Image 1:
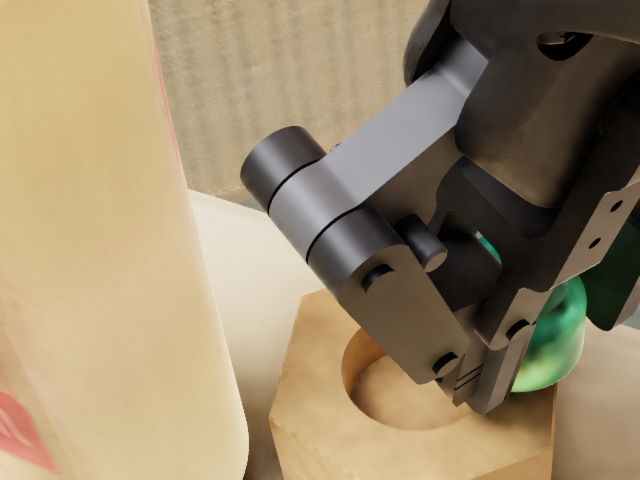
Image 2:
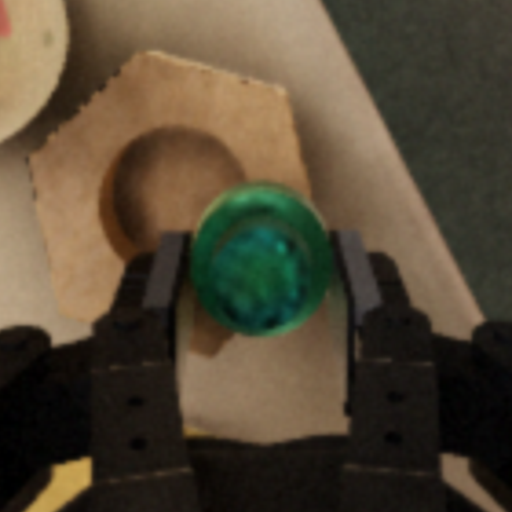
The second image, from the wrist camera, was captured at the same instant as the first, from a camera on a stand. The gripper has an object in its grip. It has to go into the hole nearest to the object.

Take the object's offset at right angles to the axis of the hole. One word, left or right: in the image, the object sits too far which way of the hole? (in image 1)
right
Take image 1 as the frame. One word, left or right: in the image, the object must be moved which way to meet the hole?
left
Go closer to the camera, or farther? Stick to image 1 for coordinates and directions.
Closer.
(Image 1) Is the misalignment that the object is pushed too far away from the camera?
Yes
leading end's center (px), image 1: [514, 338]
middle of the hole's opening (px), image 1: [417, 365]
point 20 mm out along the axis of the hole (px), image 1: [413, 311]
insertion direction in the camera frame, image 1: [0.11, 0.68, 0.72]
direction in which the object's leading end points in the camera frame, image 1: [0.10, 0.68, 0.72]
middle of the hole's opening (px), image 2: [174, 202]
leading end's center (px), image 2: [261, 247]
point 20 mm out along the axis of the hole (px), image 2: [163, 218]
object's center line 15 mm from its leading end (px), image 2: [261, 263]
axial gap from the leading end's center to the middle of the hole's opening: 3 mm
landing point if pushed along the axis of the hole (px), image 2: [261, 245]
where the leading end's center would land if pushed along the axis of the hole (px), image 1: [514, 346]
